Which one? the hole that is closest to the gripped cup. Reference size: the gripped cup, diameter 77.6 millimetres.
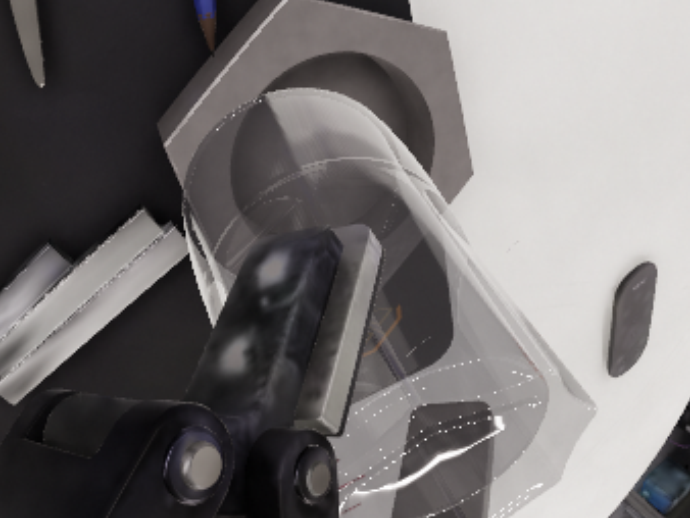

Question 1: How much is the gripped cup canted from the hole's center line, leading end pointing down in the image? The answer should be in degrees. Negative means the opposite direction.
-3
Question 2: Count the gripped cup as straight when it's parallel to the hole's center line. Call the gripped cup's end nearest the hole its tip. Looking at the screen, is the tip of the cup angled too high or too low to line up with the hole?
Too high
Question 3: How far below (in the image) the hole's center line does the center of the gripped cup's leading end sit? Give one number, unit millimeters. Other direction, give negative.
5.9
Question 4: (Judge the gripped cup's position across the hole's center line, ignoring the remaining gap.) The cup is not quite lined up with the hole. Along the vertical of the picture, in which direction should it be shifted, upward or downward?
Upward
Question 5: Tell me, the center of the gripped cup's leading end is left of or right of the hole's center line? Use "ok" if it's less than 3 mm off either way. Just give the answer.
Left
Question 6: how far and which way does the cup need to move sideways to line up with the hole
20.6 mm right
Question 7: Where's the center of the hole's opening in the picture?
(340, 162)
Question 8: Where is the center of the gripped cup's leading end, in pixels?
(296, 197)
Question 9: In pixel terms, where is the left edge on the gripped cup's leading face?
(183, 210)
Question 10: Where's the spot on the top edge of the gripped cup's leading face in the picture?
(292, 87)
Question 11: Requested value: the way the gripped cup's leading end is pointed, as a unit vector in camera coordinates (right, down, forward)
[-0.33, -0.35, 0.88]
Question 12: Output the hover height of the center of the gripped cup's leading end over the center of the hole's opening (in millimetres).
9.6
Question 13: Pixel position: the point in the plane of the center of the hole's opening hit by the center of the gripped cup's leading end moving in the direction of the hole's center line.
(287, 187)
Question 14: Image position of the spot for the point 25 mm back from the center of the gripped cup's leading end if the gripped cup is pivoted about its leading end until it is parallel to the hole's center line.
(323, 228)
